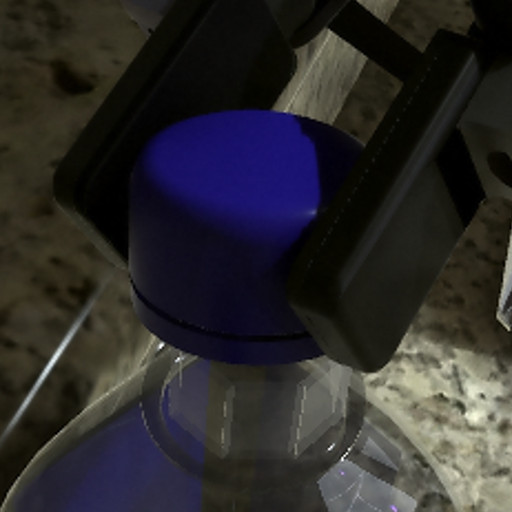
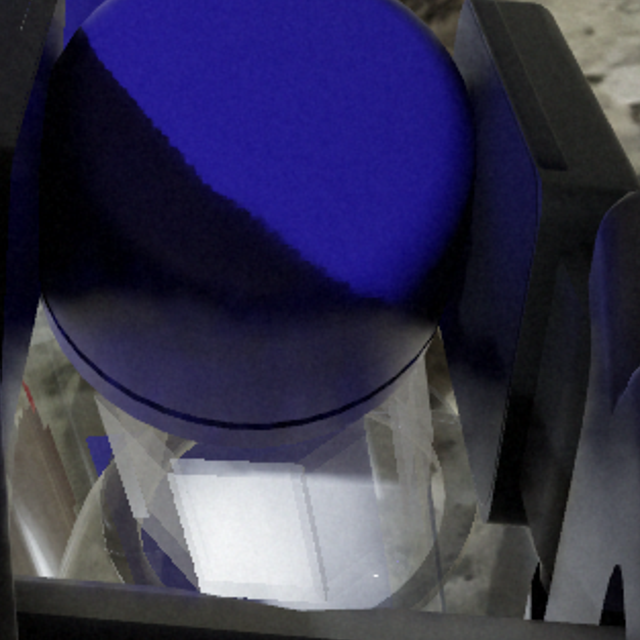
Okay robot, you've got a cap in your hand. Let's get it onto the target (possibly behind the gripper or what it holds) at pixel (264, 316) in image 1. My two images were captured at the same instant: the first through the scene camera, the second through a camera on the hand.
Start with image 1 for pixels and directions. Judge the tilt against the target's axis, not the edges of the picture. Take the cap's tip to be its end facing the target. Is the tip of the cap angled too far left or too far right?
Too far right

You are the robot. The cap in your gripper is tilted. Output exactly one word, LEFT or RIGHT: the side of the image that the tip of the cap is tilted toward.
RIGHT

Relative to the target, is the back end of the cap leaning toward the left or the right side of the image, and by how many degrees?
Toward the left side, 3 degrees

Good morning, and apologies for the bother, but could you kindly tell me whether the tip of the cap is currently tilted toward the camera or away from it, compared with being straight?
Toward

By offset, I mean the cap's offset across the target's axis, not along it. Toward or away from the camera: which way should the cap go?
Away from the camera

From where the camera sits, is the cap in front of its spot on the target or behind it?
in front

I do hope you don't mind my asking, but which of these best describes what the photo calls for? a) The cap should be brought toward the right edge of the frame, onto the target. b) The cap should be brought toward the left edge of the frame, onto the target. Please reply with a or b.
a
